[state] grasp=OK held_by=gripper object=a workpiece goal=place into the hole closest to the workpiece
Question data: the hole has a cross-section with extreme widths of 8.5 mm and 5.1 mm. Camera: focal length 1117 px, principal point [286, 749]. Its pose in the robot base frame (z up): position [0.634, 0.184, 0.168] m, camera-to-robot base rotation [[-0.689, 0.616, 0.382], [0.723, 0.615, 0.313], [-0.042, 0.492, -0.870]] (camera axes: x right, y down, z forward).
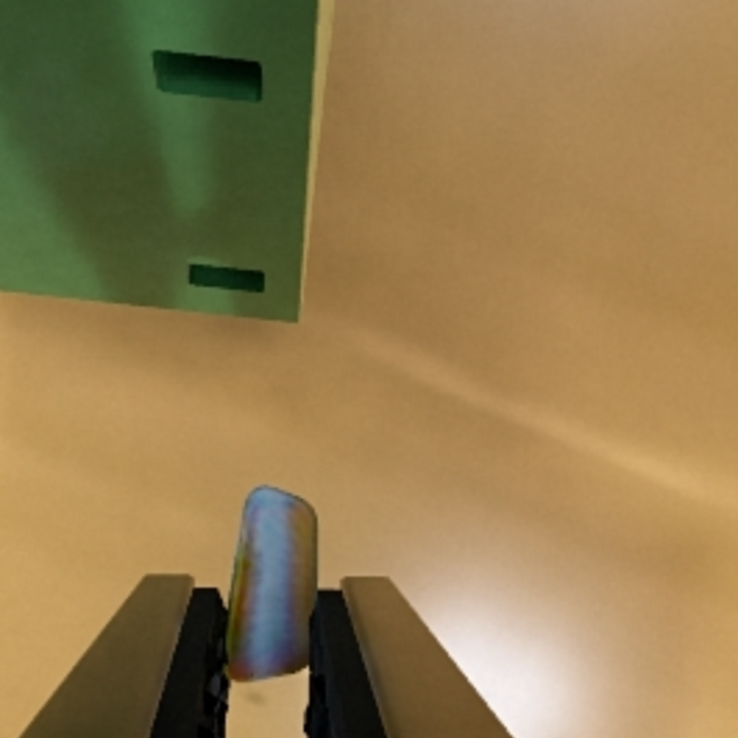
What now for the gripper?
Swing the workpiece's tail end 7° to the near side, pivoting on its leading end. Roll it 8° counterclockwise, as seen from its tail end. Shift the workpiece 0.0090 m left. Then guide it straight in.
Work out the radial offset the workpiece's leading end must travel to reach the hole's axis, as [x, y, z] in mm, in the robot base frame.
[5.3, -7.3, 0.5]
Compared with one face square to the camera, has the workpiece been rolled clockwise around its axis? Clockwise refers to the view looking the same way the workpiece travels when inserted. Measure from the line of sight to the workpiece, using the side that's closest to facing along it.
yes
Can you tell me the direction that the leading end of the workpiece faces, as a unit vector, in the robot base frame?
[-0.72, -0.56, -0.42]
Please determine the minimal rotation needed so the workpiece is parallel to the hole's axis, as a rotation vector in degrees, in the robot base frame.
[4, -6, 0]
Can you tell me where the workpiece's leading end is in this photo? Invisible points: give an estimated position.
[281, 488]
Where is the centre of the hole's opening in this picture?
[208, 77]
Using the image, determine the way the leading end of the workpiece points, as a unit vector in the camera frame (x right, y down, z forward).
[0.11, -0.99, -0.08]
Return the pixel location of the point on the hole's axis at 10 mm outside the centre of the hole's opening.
[194, 202]
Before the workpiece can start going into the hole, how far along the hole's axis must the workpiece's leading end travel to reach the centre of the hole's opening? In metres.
0.0314 m
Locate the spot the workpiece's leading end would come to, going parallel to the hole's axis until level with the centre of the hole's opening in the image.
[322, 94]
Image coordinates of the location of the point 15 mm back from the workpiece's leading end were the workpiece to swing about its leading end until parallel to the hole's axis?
[261, 680]
